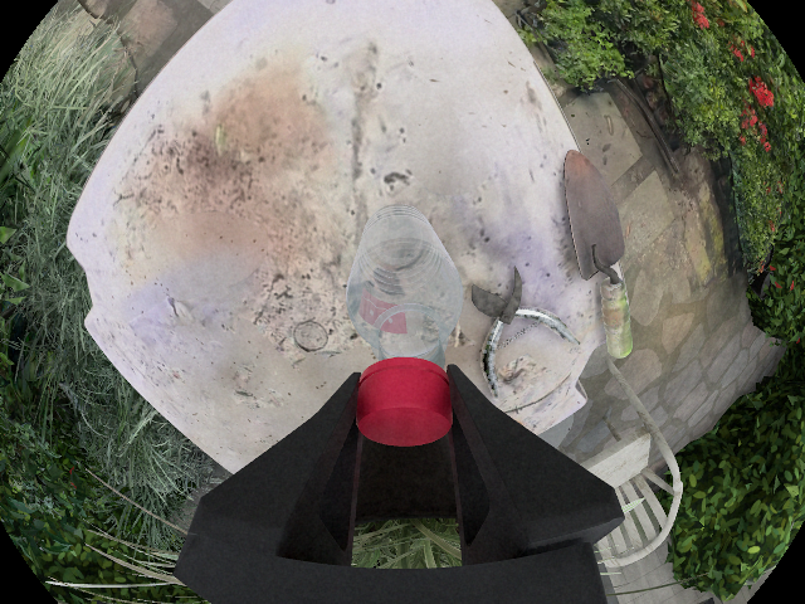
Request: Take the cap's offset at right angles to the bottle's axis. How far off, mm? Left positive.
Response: 3.5 mm

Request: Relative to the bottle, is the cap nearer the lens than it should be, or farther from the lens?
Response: Farther

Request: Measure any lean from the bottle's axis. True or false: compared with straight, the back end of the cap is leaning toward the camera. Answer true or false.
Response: false

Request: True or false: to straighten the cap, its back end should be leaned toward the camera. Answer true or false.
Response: true

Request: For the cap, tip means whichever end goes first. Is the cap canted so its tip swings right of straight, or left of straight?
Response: Right

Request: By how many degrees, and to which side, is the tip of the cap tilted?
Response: 4° to the right
